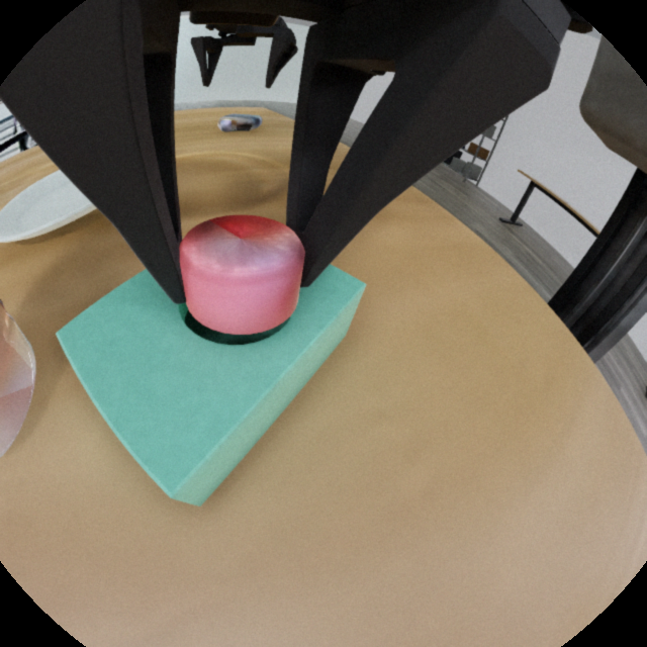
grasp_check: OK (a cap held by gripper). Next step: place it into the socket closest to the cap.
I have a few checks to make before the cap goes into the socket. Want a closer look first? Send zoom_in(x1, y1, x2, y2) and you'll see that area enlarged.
zoom_in(160, 190, 400, 430)
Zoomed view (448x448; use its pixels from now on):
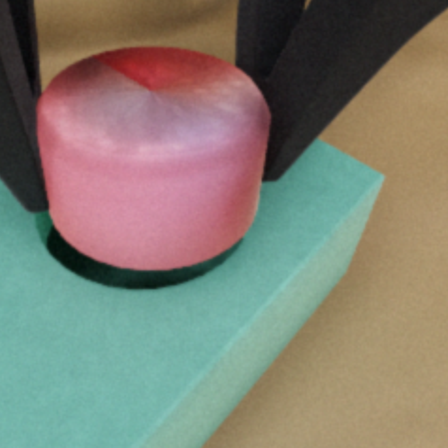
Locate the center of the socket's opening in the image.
x=142, y=198
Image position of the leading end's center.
x=152, y=190
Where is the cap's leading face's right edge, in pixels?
x=257, y=187
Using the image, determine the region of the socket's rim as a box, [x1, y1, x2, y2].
[34, 131, 251, 289]
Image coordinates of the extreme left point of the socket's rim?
x=33, y=204
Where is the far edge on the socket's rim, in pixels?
x=141, y=130
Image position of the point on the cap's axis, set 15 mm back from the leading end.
x=152, y=104
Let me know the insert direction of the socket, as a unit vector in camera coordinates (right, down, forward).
[-0.20, 0.64, 0.74]
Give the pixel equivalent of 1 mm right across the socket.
6.5
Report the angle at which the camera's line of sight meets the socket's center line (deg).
46°
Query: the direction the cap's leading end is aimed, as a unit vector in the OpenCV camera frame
[-0.18, 0.69, 0.70]
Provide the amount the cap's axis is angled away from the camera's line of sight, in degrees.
50°
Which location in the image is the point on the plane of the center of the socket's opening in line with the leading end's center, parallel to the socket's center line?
x=152, y=196
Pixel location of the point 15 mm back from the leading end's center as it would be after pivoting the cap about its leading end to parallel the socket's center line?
x=152, y=108
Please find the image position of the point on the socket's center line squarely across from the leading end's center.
x=141, y=192
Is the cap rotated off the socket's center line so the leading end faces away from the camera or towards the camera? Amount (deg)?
towards, 4°
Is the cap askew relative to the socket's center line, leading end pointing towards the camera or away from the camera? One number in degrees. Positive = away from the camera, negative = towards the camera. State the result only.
-4
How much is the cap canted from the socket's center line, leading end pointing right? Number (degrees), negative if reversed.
0
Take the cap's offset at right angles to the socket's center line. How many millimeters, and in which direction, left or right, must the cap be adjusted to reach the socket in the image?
1.6 mm, left
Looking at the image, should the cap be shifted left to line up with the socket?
Yes
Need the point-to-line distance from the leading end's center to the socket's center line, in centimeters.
0.17 cm
